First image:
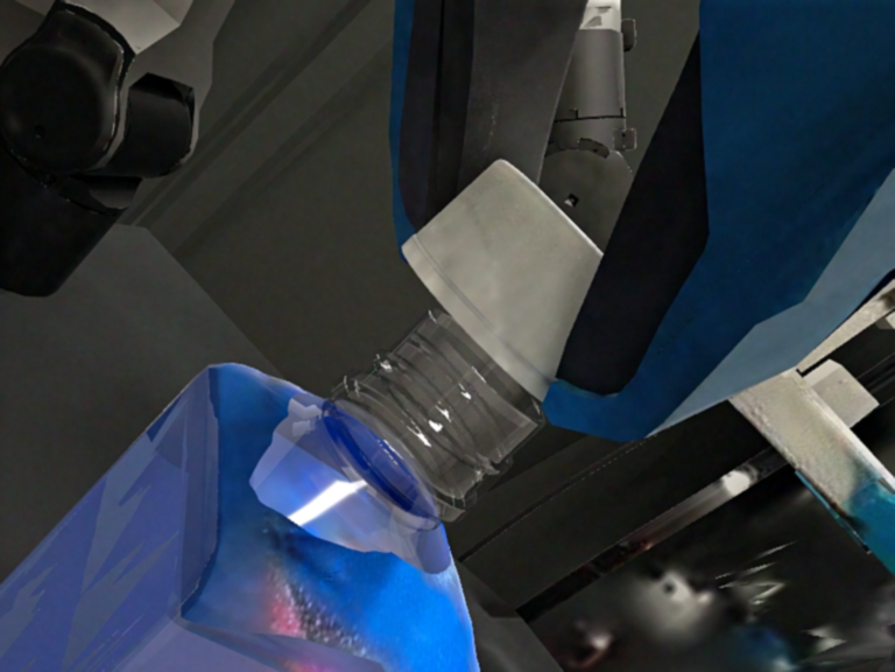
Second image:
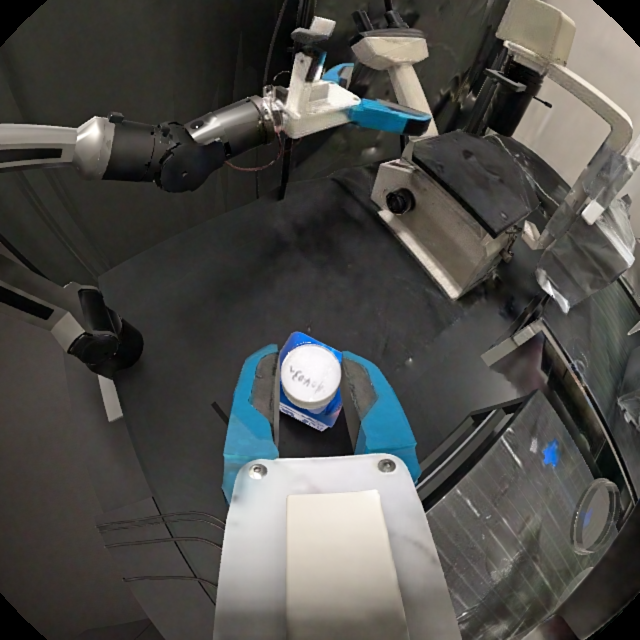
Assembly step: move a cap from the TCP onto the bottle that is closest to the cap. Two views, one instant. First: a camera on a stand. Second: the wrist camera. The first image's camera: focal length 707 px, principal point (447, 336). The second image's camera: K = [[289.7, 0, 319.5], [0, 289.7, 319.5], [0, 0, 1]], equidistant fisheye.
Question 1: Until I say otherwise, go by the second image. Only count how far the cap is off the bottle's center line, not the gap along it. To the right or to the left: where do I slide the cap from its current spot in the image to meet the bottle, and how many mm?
To the left, 2.0 mm

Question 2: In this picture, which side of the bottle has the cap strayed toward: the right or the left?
It has strayed toward the right.

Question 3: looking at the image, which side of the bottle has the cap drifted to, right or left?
right

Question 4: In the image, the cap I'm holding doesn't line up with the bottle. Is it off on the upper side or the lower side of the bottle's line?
lower
